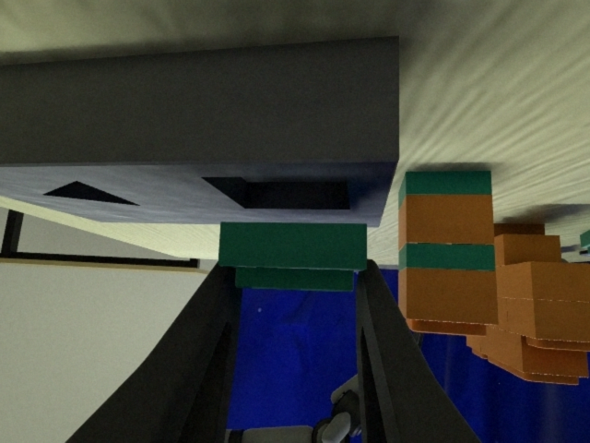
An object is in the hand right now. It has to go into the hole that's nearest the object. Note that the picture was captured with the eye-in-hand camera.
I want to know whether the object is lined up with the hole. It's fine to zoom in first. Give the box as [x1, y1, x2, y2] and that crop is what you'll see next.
[100, 50, 450, 400]
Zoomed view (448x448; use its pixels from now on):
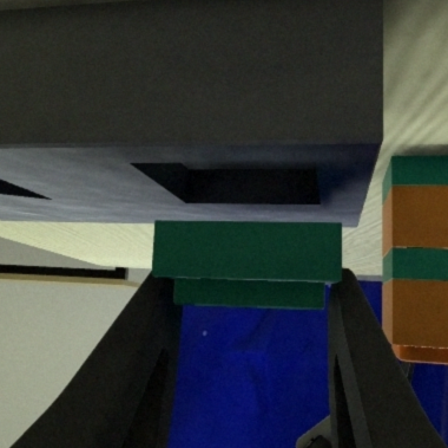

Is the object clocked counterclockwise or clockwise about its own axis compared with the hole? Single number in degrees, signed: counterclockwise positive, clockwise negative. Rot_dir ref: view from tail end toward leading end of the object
-3

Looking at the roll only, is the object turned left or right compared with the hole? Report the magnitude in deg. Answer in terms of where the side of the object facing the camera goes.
right, 3°

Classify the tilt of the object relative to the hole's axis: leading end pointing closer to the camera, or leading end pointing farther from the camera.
closer

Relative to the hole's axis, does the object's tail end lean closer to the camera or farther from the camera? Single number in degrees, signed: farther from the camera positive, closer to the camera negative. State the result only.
2

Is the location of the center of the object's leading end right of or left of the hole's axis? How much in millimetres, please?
right, 4.3 mm

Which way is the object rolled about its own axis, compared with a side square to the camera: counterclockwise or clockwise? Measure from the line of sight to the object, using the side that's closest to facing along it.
counterclockwise

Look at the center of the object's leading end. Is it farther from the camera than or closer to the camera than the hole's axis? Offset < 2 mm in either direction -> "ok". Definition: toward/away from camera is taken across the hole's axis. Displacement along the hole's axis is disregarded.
ok

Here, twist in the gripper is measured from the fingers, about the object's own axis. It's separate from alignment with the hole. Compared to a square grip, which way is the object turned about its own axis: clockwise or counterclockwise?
counterclockwise

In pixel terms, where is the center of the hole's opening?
(237, 186)

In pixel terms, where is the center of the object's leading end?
(256, 233)

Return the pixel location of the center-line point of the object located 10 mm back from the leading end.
(255, 283)

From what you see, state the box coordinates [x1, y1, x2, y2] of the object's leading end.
[154, 220, 342, 242]

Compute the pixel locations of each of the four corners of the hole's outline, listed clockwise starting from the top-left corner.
(128, 162), (315, 161), (320, 204), (185, 203)

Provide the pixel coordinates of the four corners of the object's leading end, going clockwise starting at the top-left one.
(154, 220), (342, 222), (333, 242), (198, 240)

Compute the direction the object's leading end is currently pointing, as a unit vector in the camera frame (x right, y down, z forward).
[0.03, -0.99, 0.15]

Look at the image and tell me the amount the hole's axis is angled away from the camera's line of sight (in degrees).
76°

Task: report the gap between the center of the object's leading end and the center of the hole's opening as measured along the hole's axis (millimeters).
9.2 mm

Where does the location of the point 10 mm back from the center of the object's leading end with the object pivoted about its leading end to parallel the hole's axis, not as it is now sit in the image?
(254, 283)
